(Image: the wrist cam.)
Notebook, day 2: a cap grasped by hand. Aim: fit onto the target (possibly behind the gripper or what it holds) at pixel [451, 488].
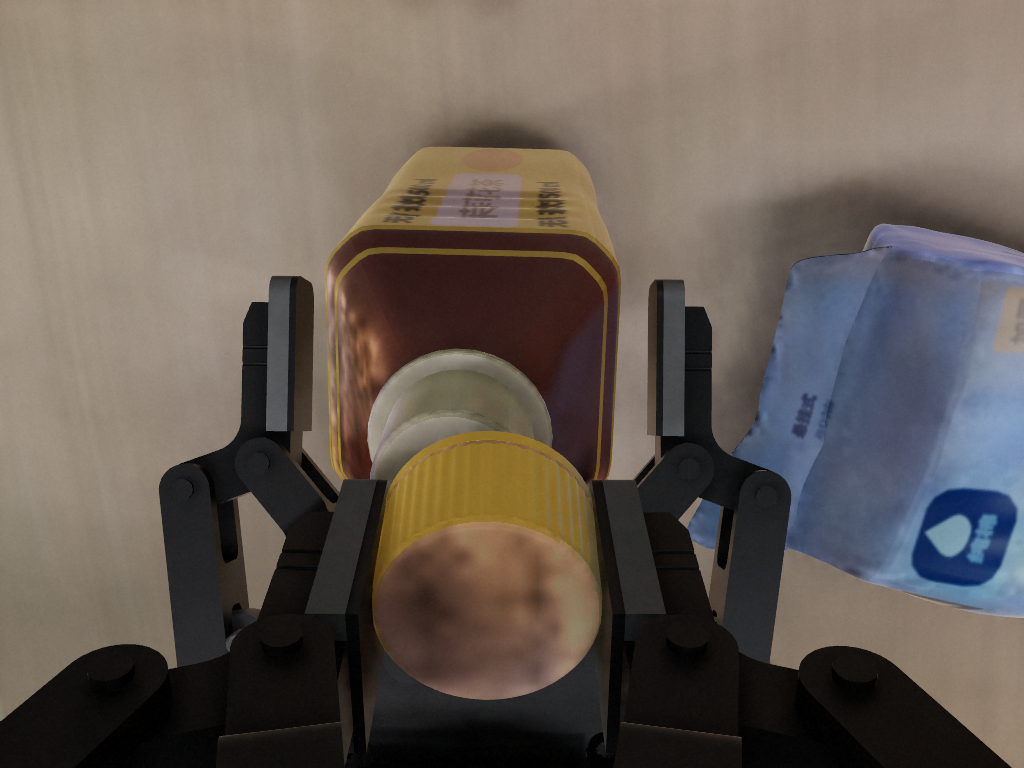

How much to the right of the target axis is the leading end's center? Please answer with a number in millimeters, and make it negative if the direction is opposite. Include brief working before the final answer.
Leading end at (489, 521), target at (451, 488)
Gap along the axis ≈ 5.3 mm
Pushed straight on, it lands at (490, 507)
Its miss has a component of 41.5 px to the right
Scale that way ≈ 6.44 px/mm
Offset = 41.5 / 6.44 = 6.4 mm
Answer: +6.4
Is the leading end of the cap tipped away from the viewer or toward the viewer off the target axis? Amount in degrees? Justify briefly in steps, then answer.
If it were straight, the cap would be seen about 25° from end-on
It's seen about 35° from end-on
Its tail end leans 35 - 25 = 10° away from the viewer, so its leading end points toward the viewer
Answer: 10° toward
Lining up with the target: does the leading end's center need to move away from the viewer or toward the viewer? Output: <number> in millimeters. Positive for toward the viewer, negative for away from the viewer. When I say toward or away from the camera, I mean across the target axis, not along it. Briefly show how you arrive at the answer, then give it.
Leading end at (489, 521), target at (451, 488)
Gap along the axis ≈ 5.3 mm
Pushed straight on, it lands at (490, 507)
Its miss has a component of 13.5 px away from the viewer
Scale that way ≈ 5.92 px/mm
Offset = 13.5 / 5.92 = 2.3 mm
Answer: +2.3
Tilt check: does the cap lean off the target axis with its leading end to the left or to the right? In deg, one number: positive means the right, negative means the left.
-3
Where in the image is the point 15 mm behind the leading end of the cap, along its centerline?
(487, 583)
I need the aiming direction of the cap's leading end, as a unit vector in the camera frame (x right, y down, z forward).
[0.00, -0.47, 0.88]
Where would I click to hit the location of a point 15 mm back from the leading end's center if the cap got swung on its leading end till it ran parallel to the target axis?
(484, 566)
